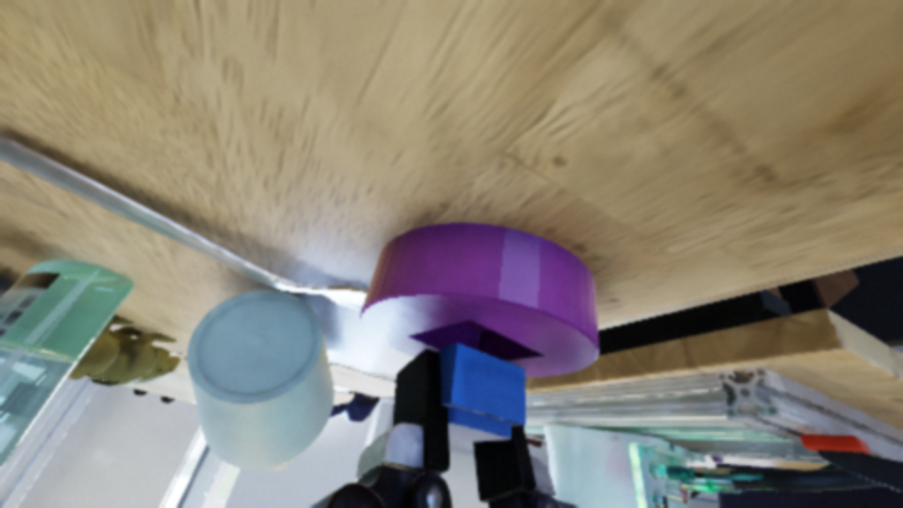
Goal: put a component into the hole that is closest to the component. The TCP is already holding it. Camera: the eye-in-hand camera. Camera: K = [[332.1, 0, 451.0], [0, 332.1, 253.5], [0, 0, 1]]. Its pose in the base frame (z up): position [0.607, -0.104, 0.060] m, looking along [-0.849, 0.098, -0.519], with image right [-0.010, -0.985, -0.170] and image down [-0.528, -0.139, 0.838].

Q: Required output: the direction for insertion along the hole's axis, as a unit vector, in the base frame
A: [0.00, 0.00, -1.00]

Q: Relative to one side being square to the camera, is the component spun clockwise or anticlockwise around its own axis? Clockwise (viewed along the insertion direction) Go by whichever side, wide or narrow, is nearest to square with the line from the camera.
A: clockwise

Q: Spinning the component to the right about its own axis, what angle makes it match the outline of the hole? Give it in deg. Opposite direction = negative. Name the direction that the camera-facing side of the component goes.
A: 5

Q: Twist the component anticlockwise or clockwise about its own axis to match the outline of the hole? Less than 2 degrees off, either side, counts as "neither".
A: clockwise

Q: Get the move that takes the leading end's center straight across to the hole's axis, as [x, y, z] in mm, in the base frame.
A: [12.0, -1.7, 0.0]

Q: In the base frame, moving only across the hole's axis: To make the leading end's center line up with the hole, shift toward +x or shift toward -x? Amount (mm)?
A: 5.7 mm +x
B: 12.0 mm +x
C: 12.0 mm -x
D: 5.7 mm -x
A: B

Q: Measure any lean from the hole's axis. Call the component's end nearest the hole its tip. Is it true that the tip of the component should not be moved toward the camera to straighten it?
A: No

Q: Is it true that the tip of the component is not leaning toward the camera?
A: Yes

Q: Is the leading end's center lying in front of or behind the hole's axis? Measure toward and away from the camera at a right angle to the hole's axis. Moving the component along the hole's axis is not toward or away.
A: behind
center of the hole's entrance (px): [473, 345]
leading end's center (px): [466, 365]
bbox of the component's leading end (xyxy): [410, 342, 526, 382]
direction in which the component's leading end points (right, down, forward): [0.12, -0.80, 0.59]
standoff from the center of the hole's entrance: 4.4 mm
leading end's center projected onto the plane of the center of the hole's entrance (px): [467, 354]
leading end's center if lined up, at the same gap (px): [471, 357]
